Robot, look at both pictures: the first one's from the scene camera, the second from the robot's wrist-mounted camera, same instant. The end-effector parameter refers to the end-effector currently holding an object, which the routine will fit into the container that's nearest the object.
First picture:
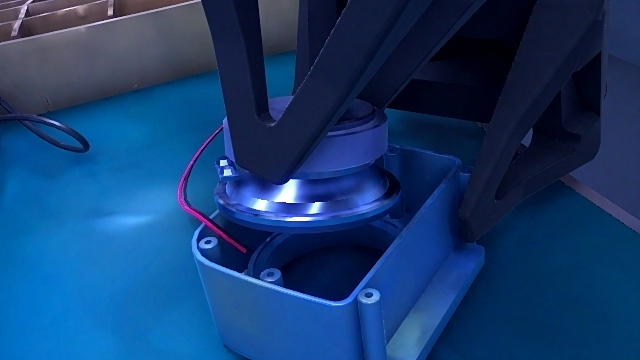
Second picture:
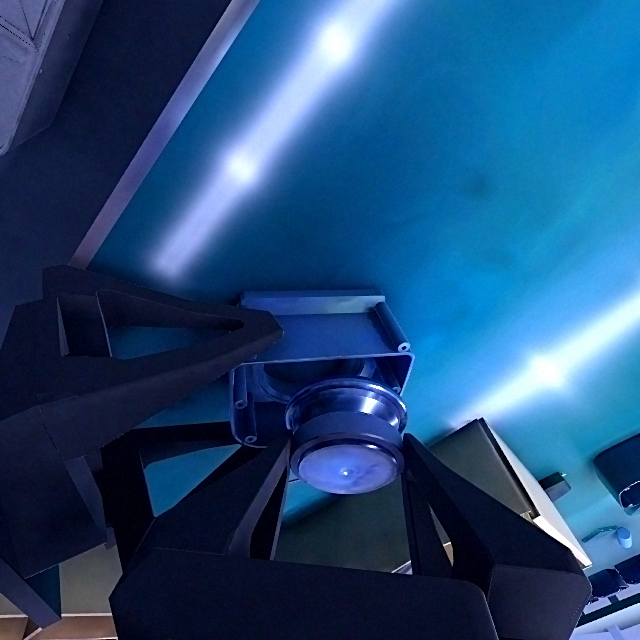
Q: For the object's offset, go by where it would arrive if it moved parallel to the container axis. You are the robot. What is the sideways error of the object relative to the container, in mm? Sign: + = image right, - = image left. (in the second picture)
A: +9.4 mm

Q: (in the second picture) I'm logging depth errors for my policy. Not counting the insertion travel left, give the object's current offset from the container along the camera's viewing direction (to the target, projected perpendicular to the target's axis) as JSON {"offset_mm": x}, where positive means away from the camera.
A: {"offset_mm": 1.9}

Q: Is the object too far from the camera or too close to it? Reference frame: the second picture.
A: Too far from the camera, by 1.9 mm.

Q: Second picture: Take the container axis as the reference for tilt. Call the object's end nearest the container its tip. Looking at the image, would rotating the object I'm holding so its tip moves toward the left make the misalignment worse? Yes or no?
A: No

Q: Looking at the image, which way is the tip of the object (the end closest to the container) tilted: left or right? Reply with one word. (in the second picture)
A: right

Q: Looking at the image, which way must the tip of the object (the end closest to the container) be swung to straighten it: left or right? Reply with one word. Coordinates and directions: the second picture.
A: left
